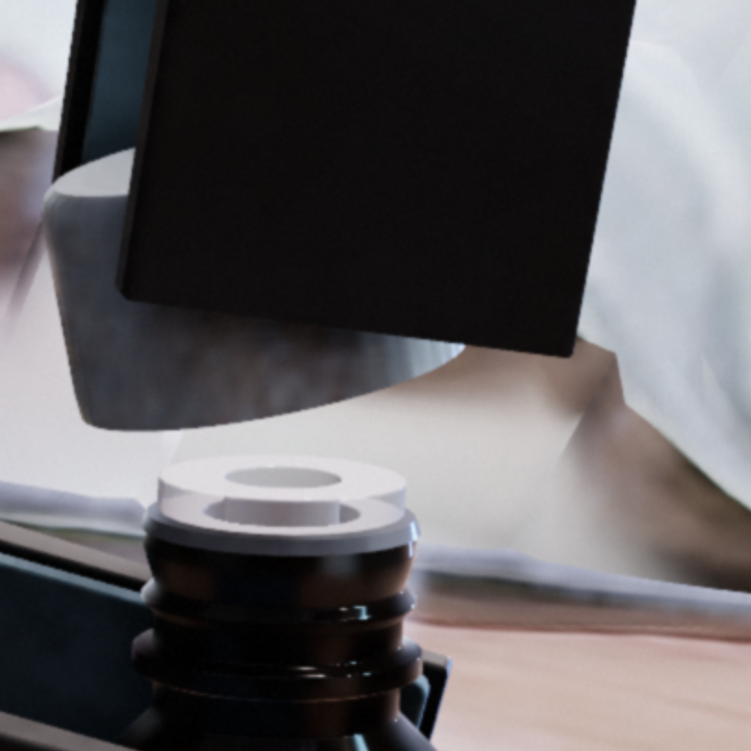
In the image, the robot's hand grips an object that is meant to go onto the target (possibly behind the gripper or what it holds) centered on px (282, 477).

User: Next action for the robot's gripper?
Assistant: Tilt the object's top 12.7 degrees to the right, pivoting on its bottom. Move the object 4.9 mm toward the viewer. Then push it straight on.
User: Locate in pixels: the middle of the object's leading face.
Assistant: (273, 377)
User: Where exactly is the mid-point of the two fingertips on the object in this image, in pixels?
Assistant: (302, 269)
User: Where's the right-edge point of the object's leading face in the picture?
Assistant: (468, 340)
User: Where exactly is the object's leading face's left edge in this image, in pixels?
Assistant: (79, 414)
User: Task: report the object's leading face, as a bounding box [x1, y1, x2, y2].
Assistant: [80, 325, 467, 432]
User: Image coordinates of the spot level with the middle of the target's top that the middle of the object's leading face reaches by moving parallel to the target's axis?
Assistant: (271, 463)
